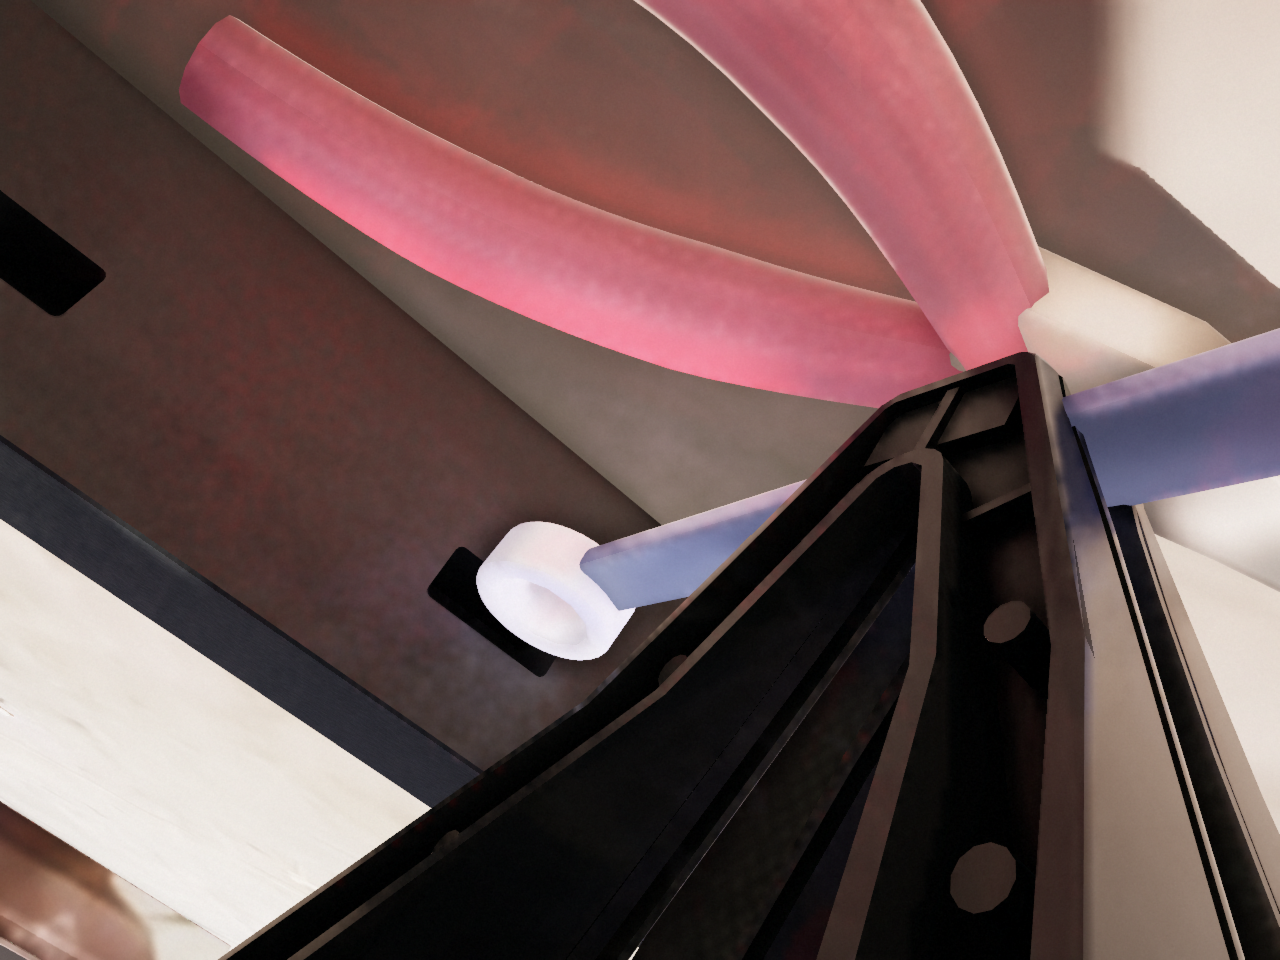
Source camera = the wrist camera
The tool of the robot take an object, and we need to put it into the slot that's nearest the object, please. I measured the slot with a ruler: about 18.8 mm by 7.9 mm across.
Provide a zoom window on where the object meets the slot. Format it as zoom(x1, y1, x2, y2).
zoom(370, 410, 790, 830)
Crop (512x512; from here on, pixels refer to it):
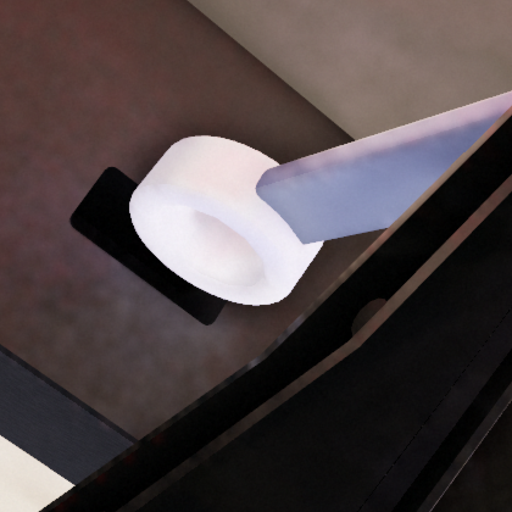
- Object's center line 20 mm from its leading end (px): (299, 204)

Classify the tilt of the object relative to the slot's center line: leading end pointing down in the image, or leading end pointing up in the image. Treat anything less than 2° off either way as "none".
Up
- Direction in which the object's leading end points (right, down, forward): [-0.62, 0.23, 0.75]
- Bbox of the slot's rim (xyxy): [67, 161, 246, 330]

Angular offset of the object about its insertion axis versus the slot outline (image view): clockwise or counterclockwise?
clockwise

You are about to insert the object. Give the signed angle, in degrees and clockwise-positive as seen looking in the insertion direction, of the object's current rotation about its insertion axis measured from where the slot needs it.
+2.2°

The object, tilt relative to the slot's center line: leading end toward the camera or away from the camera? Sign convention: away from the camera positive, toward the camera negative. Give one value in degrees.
-4.4

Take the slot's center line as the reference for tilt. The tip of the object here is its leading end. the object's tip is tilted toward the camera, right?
yes

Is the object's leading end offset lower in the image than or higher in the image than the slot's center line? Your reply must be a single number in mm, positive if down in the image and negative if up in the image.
0
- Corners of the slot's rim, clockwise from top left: (107, 161), (246, 267), (212, 330), (67, 223)
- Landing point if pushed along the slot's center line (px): (160, 243)
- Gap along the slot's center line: 4 mm
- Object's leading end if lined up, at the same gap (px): (176, 239)
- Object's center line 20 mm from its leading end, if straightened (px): (280, 195)
